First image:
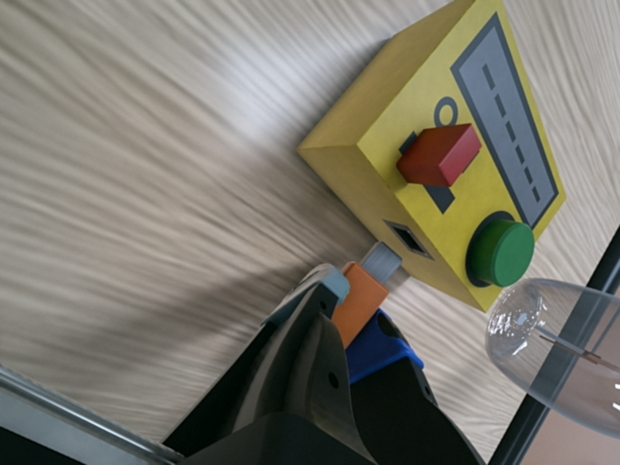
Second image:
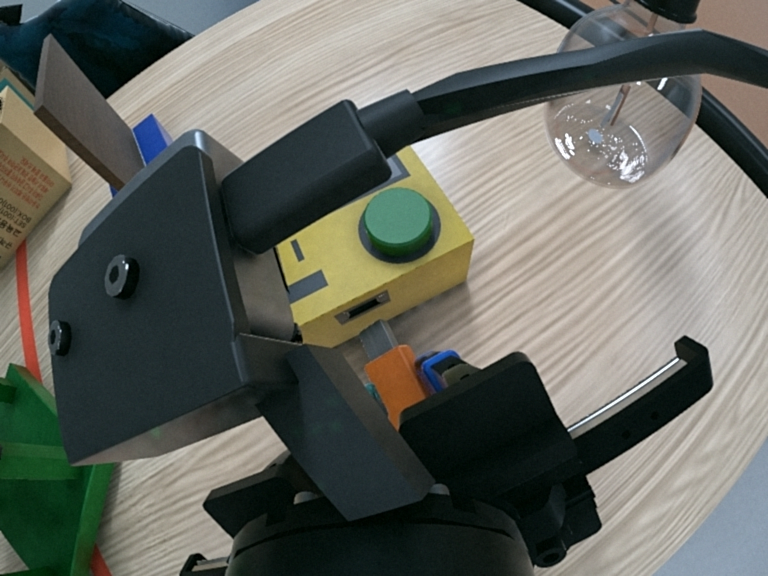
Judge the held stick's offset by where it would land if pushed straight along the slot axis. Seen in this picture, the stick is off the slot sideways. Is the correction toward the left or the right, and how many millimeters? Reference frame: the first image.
Toward the right, 3 mm

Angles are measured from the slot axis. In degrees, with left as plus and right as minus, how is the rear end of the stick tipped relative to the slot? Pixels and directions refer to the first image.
+2°

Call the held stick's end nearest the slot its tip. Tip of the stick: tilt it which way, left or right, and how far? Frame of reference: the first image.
2° to the left

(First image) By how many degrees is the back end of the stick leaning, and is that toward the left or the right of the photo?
2°, toward the left.

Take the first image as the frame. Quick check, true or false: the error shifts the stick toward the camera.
False

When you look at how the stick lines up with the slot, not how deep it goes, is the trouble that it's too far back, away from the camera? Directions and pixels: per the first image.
Yes
